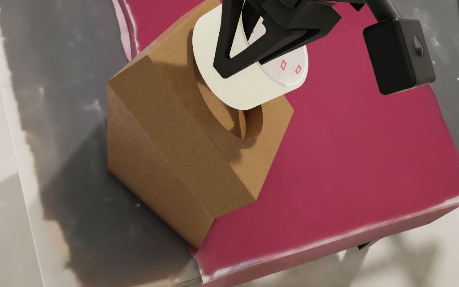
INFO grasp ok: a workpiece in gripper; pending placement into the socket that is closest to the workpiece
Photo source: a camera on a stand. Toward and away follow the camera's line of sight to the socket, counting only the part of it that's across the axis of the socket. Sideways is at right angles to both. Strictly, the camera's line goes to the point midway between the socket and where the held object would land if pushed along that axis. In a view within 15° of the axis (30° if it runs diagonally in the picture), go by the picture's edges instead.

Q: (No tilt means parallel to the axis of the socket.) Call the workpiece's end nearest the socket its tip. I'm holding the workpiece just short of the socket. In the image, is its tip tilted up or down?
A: Up
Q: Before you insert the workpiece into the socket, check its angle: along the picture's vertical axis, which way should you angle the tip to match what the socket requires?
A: Down
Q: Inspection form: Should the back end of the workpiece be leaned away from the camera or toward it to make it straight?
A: The back end should be leaned 9° away from the camera.
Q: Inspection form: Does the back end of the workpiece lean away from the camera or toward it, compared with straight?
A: The back end leans 9° toward the camera.
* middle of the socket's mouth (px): (230, 89)
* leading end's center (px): (230, 61)
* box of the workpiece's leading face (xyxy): [192, 13, 263, 109]
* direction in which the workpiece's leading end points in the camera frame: [-0.72, 0.29, 0.62]
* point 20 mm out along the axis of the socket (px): (249, 79)
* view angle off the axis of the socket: 62°
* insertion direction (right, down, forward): [-0.77, 0.39, 0.50]
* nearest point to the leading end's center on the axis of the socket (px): (239, 84)
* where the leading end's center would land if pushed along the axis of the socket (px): (221, 66)
